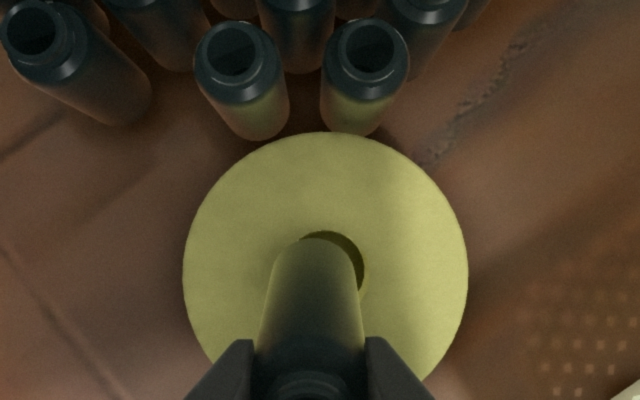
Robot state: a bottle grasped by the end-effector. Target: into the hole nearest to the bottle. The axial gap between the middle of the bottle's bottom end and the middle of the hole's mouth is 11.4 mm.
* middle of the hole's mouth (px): (325, 274)
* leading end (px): (313, 277)
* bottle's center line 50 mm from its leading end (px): (309, 383)
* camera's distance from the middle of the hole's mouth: 17.0 cm
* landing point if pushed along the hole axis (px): (313, 274)
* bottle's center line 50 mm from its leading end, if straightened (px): (313, 297)

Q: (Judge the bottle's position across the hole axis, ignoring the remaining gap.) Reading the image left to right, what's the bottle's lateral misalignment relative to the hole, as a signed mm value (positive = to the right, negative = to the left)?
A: -3.0 mm

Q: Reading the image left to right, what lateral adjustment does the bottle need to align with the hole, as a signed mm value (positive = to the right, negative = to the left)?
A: +3.0 mm

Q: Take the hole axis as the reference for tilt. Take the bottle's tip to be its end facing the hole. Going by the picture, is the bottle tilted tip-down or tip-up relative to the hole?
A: tip-up

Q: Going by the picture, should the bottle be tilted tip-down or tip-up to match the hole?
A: tip-down

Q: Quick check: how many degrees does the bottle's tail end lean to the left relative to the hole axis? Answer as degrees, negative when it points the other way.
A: +1

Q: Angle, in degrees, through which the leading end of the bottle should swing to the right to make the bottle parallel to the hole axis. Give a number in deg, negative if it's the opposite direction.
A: -1

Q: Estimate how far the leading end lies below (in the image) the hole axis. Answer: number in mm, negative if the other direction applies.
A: +0.1

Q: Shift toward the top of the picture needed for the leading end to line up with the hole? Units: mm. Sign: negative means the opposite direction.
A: +0.1
